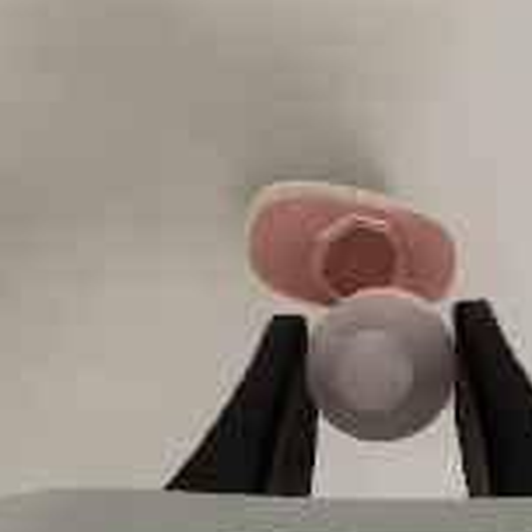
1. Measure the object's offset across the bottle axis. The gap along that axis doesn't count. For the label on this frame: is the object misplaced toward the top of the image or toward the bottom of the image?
Bottom
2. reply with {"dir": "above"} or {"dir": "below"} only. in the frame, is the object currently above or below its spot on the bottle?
{"dir": "below"}
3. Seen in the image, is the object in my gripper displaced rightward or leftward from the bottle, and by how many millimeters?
Rightward, 2.3 mm
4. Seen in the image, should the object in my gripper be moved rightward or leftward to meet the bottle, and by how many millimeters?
Leftward, 2.3 mm
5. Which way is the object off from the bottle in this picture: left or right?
right
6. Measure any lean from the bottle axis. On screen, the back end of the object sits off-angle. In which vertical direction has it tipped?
Up
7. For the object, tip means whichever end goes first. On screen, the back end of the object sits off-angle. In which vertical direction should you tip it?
Down
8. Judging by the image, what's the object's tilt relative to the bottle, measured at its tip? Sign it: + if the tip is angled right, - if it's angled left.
10°
